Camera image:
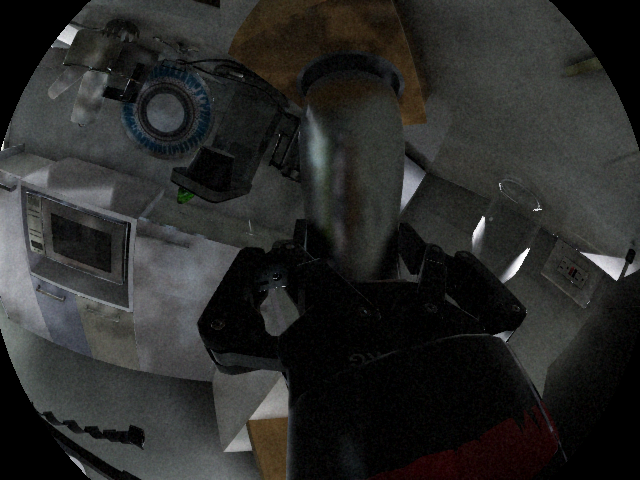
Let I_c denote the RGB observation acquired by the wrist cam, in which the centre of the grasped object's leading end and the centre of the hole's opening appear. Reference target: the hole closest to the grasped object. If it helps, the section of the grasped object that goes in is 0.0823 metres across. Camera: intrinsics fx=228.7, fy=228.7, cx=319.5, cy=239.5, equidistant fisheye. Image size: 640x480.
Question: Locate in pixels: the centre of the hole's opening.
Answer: (350, 88)
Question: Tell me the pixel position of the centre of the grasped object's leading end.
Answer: (351, 97)
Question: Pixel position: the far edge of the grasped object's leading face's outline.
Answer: (351, 118)
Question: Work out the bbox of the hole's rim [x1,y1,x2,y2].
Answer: [301, 54, 399, 113]
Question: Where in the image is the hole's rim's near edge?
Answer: (348, 53)
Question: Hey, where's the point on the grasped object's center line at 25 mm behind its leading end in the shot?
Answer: (351, 119)
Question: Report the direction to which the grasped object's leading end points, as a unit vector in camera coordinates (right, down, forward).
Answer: [0.03, -1.00, 0.02]
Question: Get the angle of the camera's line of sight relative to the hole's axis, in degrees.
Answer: 50.4°
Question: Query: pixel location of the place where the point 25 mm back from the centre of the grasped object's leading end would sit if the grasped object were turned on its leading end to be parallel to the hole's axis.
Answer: (351, 119)
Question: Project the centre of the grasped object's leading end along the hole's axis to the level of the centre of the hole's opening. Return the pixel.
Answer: (350, 92)
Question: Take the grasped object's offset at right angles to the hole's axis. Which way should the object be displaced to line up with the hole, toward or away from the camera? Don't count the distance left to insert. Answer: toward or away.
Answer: toward
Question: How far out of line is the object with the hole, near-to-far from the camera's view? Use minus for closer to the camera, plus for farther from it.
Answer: +6.5 mm
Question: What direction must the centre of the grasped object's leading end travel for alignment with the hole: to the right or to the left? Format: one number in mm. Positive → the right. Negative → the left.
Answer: -0.3
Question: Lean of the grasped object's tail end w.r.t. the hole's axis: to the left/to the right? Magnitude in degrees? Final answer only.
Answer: 0.0°
